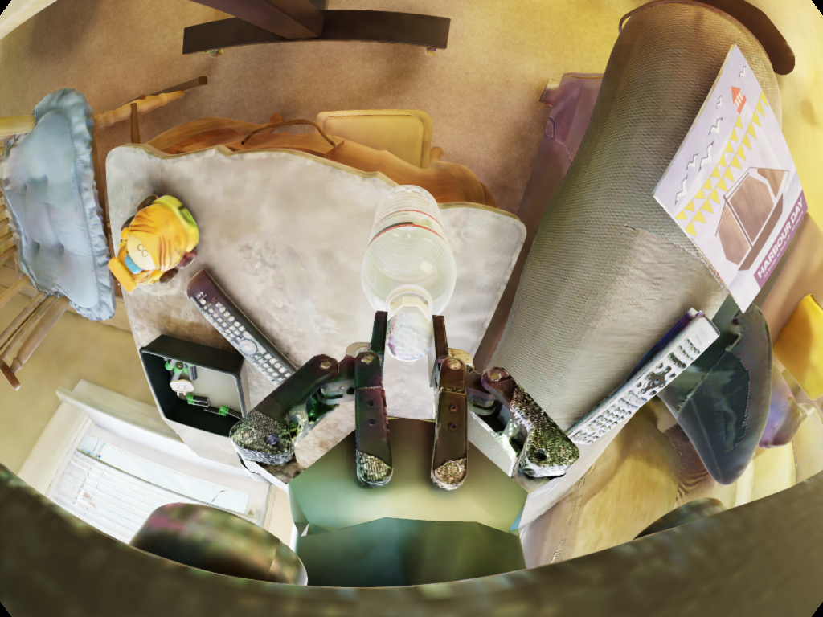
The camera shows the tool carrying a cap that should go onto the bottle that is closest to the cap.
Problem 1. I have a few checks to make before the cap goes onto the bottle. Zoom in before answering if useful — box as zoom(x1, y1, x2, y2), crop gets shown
zoom(340, 260, 440, 360)
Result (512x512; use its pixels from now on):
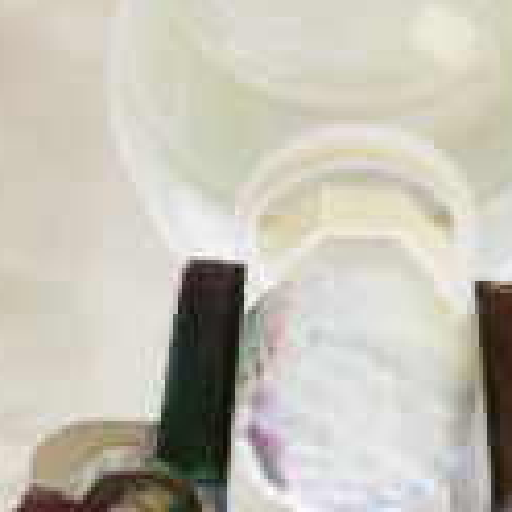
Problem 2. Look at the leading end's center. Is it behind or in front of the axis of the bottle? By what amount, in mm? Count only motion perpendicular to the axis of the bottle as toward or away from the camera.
5.9 mm behind
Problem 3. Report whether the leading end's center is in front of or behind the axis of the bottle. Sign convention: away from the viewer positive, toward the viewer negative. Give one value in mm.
5.9
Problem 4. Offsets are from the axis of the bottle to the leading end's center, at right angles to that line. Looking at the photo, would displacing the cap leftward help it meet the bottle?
No
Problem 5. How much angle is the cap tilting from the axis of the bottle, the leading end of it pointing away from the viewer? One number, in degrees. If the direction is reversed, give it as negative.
1
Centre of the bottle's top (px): (356, 305)
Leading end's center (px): (350, 368)
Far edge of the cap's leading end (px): (351, 463)
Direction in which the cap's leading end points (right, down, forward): [-0.01, -0.55, 0.84]
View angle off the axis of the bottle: 36°
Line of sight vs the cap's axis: 37°
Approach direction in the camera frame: [-0.01, -0.56, 0.83]
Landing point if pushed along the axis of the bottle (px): (350, 348)
